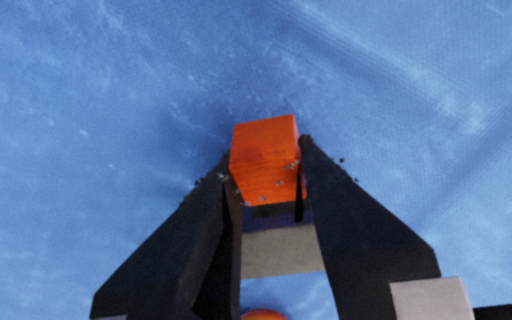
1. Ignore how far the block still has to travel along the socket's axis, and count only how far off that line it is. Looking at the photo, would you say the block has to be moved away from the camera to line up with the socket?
Yes
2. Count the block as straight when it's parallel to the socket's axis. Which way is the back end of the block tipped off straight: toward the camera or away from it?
The back end is tipped toward the camera.
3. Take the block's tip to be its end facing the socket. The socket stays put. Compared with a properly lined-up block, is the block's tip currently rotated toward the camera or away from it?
The tip is rotated 12° away from the camera.
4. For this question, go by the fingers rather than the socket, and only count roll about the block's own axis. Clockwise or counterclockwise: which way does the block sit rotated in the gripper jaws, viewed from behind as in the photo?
Clockwise
